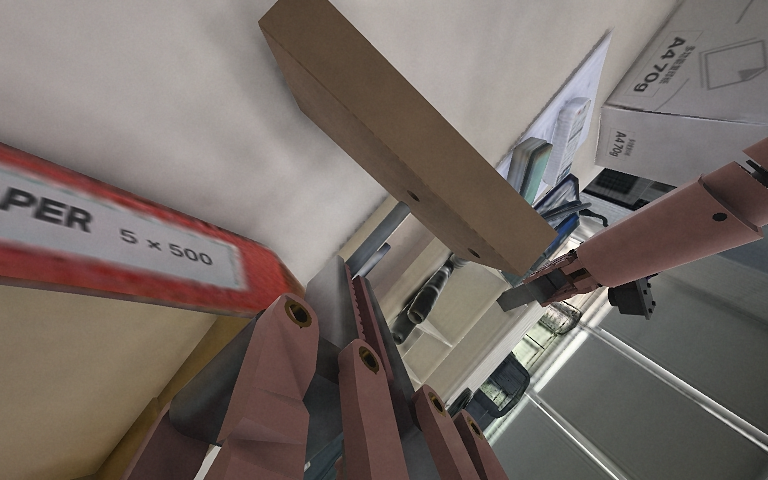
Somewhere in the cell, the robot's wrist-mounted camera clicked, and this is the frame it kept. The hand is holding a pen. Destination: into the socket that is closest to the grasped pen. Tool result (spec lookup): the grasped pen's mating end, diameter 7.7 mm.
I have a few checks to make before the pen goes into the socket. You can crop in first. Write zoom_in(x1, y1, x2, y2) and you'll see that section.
zoom_in(340, 160, 440, 260)
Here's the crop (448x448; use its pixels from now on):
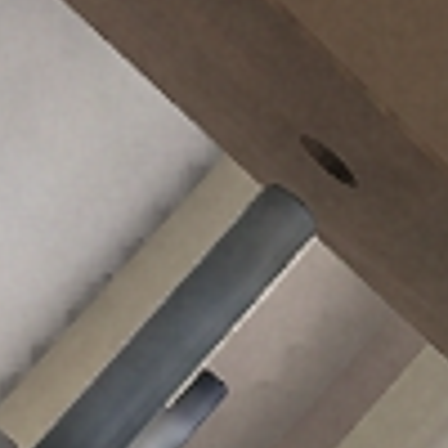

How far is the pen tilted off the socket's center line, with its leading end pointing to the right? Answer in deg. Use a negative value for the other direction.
0

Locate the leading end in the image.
[294, 204]

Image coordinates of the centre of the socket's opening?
[328, 161]

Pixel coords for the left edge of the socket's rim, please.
[300, 135]

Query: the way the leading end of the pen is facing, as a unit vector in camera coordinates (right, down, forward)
[0.66, -0.75, 0.11]

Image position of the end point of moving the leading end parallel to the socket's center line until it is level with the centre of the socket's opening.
[331, 163]
